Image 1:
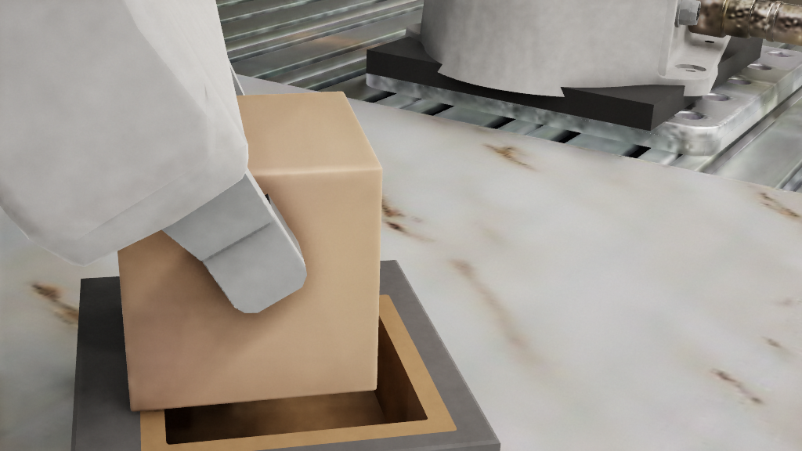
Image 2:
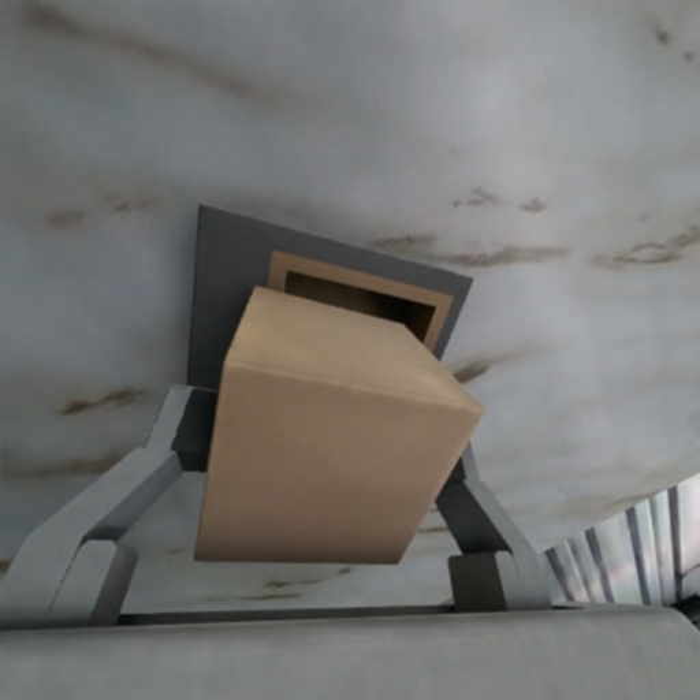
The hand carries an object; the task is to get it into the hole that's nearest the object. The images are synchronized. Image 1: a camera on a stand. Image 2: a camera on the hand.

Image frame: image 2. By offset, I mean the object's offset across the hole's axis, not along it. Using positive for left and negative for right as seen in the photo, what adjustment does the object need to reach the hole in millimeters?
-14.1 mm

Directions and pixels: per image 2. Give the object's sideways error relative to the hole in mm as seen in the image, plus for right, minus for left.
-14.1 mm

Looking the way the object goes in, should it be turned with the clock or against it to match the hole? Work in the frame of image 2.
Against it

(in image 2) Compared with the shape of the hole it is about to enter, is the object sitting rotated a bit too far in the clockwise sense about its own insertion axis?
Yes

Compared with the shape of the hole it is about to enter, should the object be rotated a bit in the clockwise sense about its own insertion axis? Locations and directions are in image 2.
No

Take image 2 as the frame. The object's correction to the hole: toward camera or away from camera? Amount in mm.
Toward camera, 2.2 mm.

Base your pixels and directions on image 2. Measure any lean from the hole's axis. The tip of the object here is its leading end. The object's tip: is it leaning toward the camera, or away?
toward
